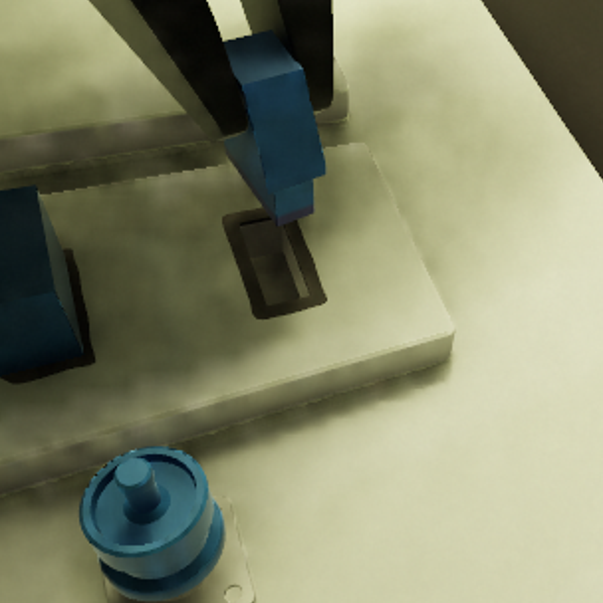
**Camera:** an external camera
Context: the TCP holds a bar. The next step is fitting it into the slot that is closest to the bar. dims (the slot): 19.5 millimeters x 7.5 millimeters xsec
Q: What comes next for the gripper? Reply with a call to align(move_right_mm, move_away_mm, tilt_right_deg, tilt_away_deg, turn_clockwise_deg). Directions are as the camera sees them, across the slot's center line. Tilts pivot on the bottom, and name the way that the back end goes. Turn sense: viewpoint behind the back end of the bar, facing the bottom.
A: align(-0.4, -5.8, 0, 0, 12)
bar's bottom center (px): (269, 183)
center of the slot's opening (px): (273, 258)
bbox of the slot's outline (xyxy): [237, 214, 311, 306]
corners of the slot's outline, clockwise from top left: (237, 222), (280, 214), (311, 295), (266, 306)
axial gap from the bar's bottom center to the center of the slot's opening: 13 mm
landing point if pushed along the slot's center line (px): (274, 233)
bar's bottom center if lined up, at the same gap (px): (269, 208)
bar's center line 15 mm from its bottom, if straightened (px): (263, 114)
